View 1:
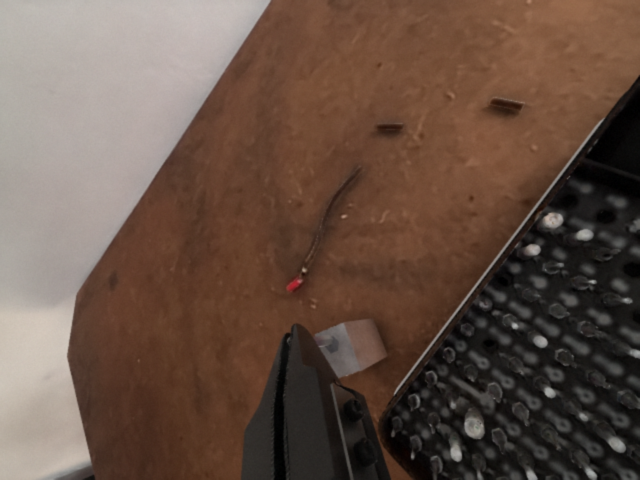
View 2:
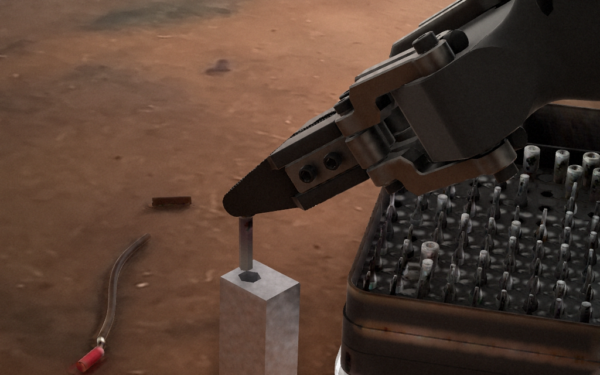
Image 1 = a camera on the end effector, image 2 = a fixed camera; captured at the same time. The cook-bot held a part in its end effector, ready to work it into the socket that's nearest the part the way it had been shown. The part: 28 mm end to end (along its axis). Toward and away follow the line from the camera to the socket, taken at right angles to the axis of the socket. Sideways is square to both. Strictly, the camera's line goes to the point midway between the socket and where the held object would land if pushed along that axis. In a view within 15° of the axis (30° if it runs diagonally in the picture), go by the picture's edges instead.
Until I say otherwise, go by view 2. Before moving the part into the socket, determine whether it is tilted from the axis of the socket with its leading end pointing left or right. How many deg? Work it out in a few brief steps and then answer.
Leading end at x=245, y=267
10 mm back along its center line: x=245, y=240
If it were straight, that would be at x=246, y=241
The difference has a component of 0.7 px left
At about 3.07 px/mm, that's 0.7 / 3.07 = 0.2 mm
Its back end leans asin(0.2 / 10) = 1° that way, so its leading end points right
Answer: 1 degree right
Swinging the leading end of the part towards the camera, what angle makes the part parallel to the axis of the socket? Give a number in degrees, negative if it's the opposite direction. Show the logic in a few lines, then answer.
Leading end at x=245, y=267
10 mm back along its center line: x=245, y=240
If it were straight, that would be at x=246, y=241
The difference has a component of 0.6 px away from the camera
At about 1.54 px/mm, that's 0.6 / 1.54 = 0.4 mm
Its back end leans asin(0.4 / 10) = 2° that way, so its leading end points towards the camera
Answer: -2
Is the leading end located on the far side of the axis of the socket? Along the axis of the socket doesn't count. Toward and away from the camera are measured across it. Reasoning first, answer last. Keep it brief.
View 2: leading end at x=245, y=267, socket at x=249, y=276
View 1: leading end at x=328, y=340, socket at x=331, y=344
Let g be the gap along the axis, d the offset away from view 2's camera, and s the offset to the right in view 2
s ≈ -1.3 mm
In view 2 it looks 2.9 mm out along the axis: 0.85 g + 0.52 d = 2.9
In view 1 it looks 1.0 mm out along the axis: 0.45 g - 0.59 d - 0.68 s = 1.0
Solving: g = 2.4 mm, d = 1.6 mm
Answer: Yes
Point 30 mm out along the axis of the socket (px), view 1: x=296, y=354
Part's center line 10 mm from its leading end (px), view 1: x=317, y=341
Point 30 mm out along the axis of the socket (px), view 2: x=251, y=196
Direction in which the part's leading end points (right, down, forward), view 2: [-0.01, 0.90, 0.44]
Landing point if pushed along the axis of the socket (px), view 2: x=245, y=274
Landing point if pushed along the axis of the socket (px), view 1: x=330, y=339
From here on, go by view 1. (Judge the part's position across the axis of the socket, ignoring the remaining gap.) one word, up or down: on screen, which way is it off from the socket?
up
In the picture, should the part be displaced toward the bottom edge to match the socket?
Yes
